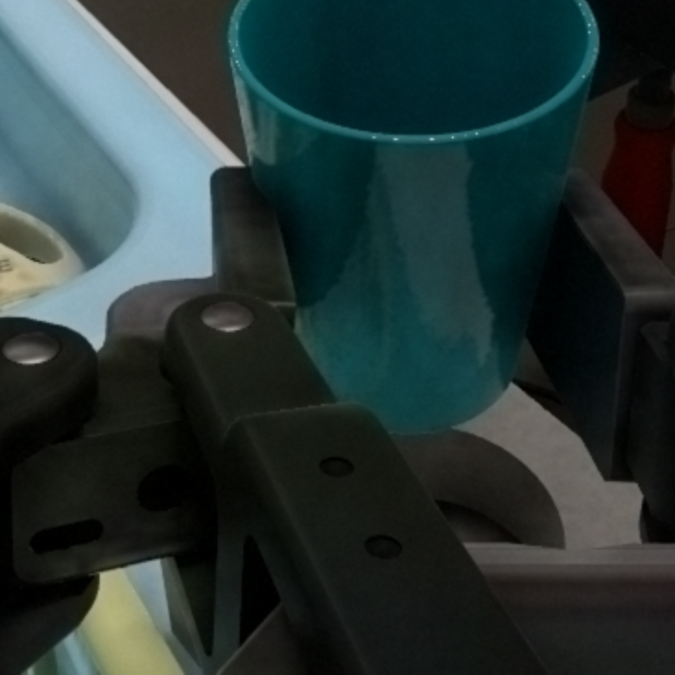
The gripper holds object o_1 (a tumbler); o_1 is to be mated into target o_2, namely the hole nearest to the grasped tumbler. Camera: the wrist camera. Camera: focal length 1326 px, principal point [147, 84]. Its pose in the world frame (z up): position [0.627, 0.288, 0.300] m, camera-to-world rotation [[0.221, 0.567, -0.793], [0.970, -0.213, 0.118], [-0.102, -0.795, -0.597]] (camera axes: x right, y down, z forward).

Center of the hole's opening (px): [432, 528]
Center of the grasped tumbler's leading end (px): [401, 345]
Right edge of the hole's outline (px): [565, 541]
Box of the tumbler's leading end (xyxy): [287, 264, 517, 437]
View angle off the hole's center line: 35°
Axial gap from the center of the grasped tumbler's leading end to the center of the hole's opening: 28.7 mm
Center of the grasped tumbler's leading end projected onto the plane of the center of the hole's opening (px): [398, 475]
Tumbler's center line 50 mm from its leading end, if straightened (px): [406, 47]
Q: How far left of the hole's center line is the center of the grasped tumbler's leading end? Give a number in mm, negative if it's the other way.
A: 5.0
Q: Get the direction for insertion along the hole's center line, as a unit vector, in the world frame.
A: [0.00, 0.00, -1.00]
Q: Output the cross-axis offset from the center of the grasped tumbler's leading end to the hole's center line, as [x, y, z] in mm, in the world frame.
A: [9.9, 1.2, 0.0]
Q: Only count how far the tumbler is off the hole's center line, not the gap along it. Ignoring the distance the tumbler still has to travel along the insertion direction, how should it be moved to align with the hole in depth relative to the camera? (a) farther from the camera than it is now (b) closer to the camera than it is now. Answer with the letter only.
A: b
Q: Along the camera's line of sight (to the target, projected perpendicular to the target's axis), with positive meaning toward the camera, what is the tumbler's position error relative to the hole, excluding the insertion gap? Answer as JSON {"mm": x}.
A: {"mm": -8.6}
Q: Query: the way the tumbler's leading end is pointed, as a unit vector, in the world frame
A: [0.00, 0.00, -1.00]
